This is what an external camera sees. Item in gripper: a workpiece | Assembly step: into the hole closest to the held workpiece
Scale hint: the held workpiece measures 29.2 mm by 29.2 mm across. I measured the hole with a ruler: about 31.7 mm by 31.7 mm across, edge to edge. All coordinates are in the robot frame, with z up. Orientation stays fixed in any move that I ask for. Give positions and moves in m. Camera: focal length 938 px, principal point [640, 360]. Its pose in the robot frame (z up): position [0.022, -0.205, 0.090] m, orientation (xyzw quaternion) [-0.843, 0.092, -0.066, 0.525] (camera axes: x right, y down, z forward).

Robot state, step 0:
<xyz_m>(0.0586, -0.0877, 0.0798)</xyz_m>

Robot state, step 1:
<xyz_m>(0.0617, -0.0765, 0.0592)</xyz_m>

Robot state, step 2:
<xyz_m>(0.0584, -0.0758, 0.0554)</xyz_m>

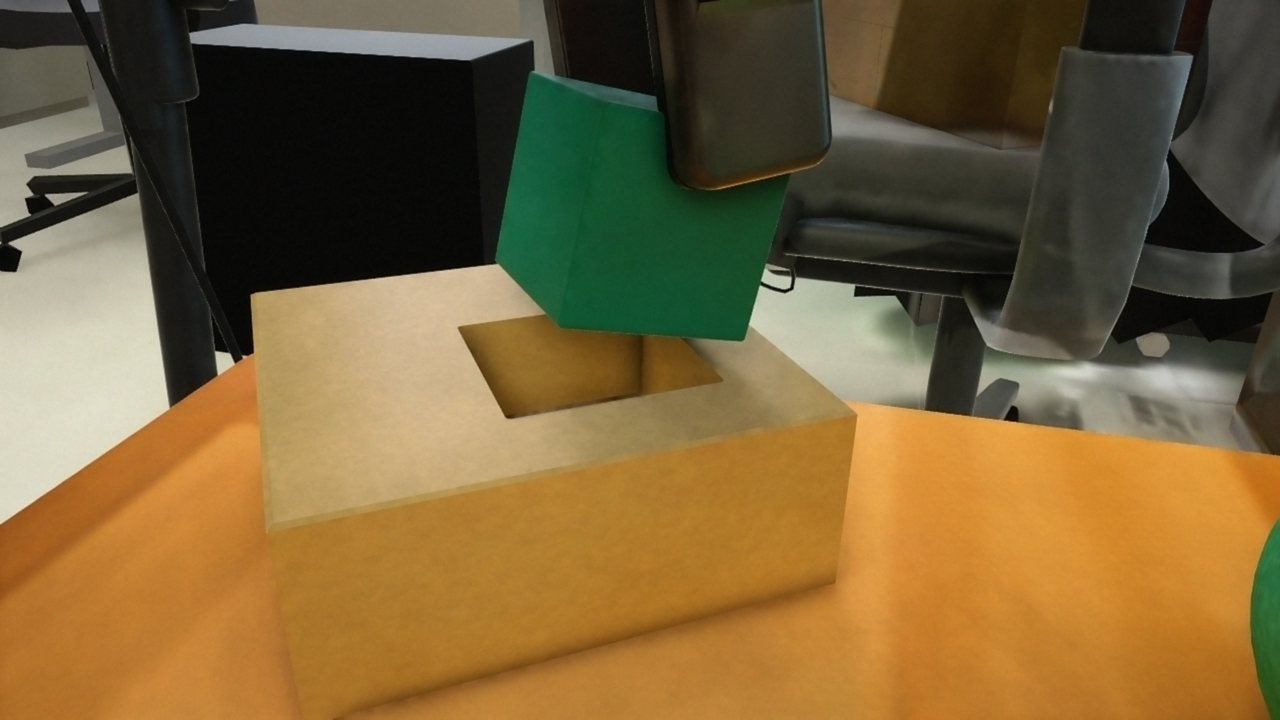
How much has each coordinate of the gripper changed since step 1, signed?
(-0.0033, 0.0007, -0.0038)
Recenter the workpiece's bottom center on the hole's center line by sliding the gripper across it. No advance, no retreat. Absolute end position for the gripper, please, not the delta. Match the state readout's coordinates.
(0.0532, -0.0774, 0.0554)
